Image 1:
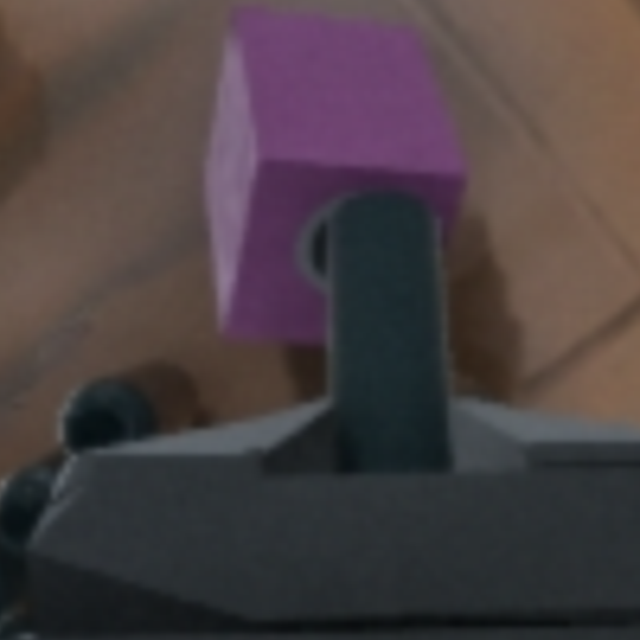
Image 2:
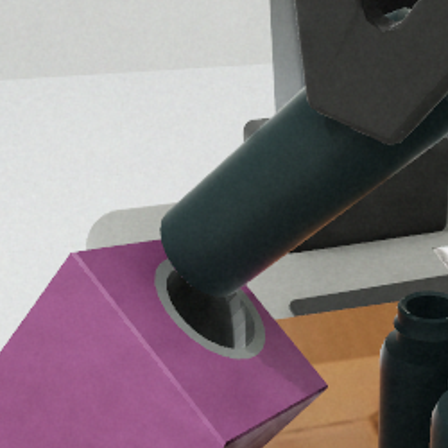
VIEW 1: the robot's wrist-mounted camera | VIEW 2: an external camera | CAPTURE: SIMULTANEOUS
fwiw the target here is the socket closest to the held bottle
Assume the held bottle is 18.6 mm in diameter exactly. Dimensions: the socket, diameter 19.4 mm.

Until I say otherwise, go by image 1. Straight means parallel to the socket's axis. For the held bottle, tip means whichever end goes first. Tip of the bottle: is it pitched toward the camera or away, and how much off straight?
Toward, 8°
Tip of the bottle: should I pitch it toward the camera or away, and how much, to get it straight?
Away, 8°
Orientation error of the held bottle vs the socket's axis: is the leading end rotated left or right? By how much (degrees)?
right, 9 degrees
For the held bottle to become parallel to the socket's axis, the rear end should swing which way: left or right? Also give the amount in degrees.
right, 9 degrees
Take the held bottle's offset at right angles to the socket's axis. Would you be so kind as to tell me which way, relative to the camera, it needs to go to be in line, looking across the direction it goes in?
Away from the camera
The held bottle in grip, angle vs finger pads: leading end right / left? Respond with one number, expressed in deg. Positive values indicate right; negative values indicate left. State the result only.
-1
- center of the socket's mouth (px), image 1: (365, 246)
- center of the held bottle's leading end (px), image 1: (383, 225)
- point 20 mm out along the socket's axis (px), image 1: (383, 321)
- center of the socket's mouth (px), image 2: (212, 306)
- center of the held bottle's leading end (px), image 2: (200, 253)
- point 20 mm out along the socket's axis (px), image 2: (277, 233)
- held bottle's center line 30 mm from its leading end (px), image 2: (314, 160)
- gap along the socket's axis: 5.0 mm
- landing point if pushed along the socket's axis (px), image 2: (185, 271)
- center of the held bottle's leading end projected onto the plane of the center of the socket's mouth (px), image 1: (378, 207)
